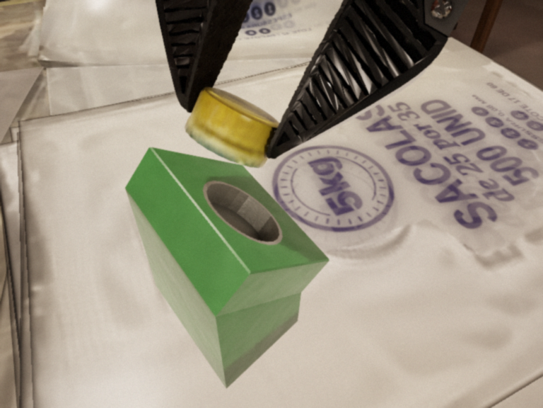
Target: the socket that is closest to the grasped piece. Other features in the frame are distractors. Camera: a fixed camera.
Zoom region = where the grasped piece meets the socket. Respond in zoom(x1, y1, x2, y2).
zoom(110, 40, 410, 340)
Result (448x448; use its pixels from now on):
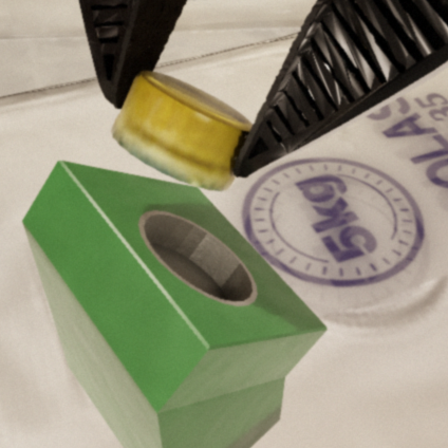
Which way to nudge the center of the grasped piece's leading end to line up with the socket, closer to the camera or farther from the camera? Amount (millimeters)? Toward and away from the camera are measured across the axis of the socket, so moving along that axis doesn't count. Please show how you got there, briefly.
Leading end at (172, 157), socket at (199, 256)
Gap along the axis ≈ 14.6 mm
Pushed straight in, it lands at (137, 209)
Its miss has a component of 2.5 px farther from the camera
Scale that way ≈ 1.74 px/mm
Offset = 2.5 / 1.74 = 1.4 mm
=> 1.4 mm closer
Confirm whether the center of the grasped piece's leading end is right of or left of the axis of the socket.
left
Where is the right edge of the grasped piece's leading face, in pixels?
(231, 188)
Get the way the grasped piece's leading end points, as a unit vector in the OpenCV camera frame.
[-0.45, 0.83, 0.33]
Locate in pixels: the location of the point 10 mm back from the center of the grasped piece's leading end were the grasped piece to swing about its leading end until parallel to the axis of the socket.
(198, 119)
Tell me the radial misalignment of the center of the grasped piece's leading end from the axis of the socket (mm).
17.4
